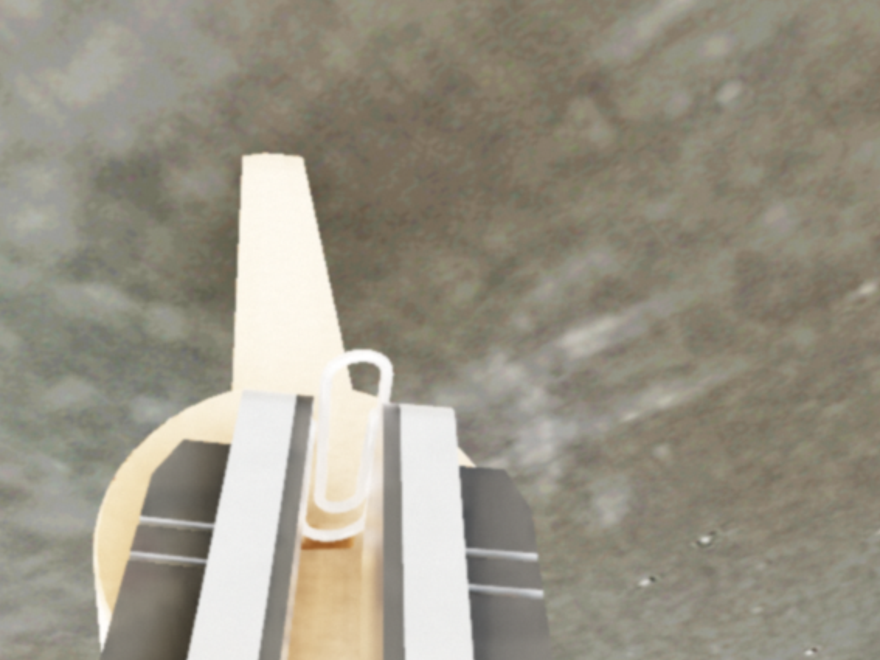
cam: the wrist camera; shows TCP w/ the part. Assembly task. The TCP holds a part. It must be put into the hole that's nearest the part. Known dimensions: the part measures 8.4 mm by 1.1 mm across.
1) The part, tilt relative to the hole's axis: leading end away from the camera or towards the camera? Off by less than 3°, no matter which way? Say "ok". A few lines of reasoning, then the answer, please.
Leading end at (332, 538)
20 mm back along its center line: (346, 418)
If it were straight, that would be at (351, 417)
The difference has a component of 1.4 px towards the camera
At about 8.06 px/mm, that's 1.4 / 8.06 = 0.2 mm
Its back end leans asin(0.2 / 20) = 1° that way, so its leading end points away from the camera
Final answer: ok
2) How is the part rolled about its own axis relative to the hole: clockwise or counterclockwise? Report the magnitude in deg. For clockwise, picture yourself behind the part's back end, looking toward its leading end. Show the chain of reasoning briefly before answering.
Across its leading end, its midline runs from (302, 541) to (362, 535)
Matched to the hole, that would run from (302, 539) to (362, 537)
So it's rolled about 5° counterclockwise
Final answer: Counterclockwise, 5°
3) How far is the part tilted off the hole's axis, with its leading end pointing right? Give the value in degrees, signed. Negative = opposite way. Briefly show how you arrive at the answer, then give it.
Leading end at (332, 538)
20 mm back along its center line: (346, 418)
If it were straight, that would be at (351, 417)
The difference has a component of 4.3 px left
At about 10.55 px/mm, that's 4.3 / 10.55 = 0.4 mm
Its back end leans asin(0.4 / 20) = 1° that way, so its leading end points right
Final answer: 1
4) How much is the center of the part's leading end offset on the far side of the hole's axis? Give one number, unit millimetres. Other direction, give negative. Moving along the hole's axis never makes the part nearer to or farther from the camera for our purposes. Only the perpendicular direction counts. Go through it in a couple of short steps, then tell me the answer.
Leading end at (332, 538), hole at (305, 537)
Gap along the axis ≈ 0.8 mm
Pushed straight in, it lands at (331, 543)
Its miss has a component of 2.2 px towards the camera
Scale that way ≈ 7.84 px/mm
Offset = 2.2 / 7.84 = 0.3 mm
Final answer: -0.3
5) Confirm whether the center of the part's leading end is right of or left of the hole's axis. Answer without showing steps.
Right
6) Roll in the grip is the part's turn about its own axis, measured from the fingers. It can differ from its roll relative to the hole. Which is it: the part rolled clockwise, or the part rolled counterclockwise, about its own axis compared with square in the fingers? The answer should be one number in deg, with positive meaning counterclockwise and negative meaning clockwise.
13
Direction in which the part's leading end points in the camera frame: [-0.06, 0.71, 0.70]
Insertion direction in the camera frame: [-0.08, 0.71, 0.70]
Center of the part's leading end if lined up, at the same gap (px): (306, 532)
